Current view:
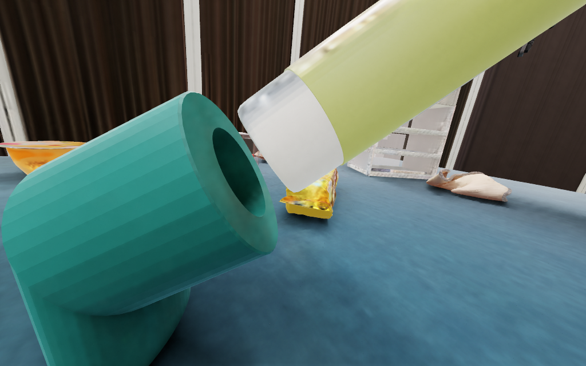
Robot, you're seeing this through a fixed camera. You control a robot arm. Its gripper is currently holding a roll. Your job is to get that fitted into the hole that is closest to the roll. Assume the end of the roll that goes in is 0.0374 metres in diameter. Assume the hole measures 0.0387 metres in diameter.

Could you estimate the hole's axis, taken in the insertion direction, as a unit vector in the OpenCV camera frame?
[-0.91, 0.41, 0.08]

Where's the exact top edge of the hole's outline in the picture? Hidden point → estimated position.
(220,127)

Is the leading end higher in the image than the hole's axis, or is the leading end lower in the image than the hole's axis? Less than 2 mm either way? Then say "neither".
Higher

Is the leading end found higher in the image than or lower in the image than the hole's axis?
Higher

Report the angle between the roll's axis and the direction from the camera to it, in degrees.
85°

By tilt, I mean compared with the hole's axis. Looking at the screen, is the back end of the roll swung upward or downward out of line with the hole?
upward

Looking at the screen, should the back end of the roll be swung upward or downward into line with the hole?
downward

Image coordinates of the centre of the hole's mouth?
(243,173)

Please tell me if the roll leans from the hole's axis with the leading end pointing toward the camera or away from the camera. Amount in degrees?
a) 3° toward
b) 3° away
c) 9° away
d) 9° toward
a

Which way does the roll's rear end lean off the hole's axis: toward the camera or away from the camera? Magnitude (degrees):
Away, 3°

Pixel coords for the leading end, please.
(266,153)

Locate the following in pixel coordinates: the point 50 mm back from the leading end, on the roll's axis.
(385,72)

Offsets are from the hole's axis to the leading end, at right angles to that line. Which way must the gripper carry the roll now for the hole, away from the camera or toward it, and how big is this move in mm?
Away from the camera, 7 mm.

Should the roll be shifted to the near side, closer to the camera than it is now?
No

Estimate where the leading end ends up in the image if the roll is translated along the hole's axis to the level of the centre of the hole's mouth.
(234,168)

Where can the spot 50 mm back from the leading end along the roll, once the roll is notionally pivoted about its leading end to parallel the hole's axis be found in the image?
(399,91)
